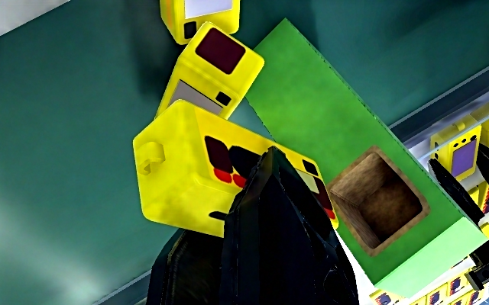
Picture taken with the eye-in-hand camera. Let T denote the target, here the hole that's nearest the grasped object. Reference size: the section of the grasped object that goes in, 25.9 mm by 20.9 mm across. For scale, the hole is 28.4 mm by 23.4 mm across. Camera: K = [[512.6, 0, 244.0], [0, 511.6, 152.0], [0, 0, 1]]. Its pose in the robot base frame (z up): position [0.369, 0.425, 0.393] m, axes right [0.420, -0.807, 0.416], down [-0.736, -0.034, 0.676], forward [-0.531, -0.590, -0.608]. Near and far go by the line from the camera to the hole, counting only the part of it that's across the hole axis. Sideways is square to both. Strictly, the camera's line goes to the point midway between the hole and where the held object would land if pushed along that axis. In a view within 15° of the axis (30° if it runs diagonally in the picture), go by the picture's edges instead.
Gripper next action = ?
Tilt the grasped object's tail end 5.1 degrees up in the image and 5.4 degrees towards the camera, pivoting on its leading end. Twist it 13.0 degrees counterclockwise, as seen from its tail end. Move the grasped object 14 mm up in the image and 9 mm towards the camera. Then push it straight in.

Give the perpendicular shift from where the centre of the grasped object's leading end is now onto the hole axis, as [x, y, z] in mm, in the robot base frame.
[14.9, -6.5, 2.9]

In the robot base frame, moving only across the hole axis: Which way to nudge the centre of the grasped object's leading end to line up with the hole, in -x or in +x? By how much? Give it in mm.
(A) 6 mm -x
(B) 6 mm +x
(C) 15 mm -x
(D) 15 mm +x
D

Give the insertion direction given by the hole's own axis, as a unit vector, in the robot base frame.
[-0.40, -0.92, 0.00]

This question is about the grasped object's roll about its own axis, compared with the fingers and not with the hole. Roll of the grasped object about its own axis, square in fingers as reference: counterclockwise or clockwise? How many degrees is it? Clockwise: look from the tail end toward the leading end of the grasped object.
Counterclockwise, 2.6 degrees

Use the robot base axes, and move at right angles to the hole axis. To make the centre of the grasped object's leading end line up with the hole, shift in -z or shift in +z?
+z

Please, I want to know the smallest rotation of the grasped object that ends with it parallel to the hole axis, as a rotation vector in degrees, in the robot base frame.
[3, -1, -7]

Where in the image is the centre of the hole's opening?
(373, 198)

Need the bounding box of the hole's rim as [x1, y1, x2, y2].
[327, 148, 426, 251]

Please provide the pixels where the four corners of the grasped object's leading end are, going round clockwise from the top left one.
(273, 189), (316, 160), (342, 227), (293, 255)

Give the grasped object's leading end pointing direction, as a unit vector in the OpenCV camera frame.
[0.67, 0.28, 0.68]

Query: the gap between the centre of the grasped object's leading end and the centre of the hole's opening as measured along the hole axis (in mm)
21 mm

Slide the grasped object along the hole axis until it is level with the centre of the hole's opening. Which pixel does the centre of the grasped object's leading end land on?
(334, 221)

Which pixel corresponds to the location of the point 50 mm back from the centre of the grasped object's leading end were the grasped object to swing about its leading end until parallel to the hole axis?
(210, 159)
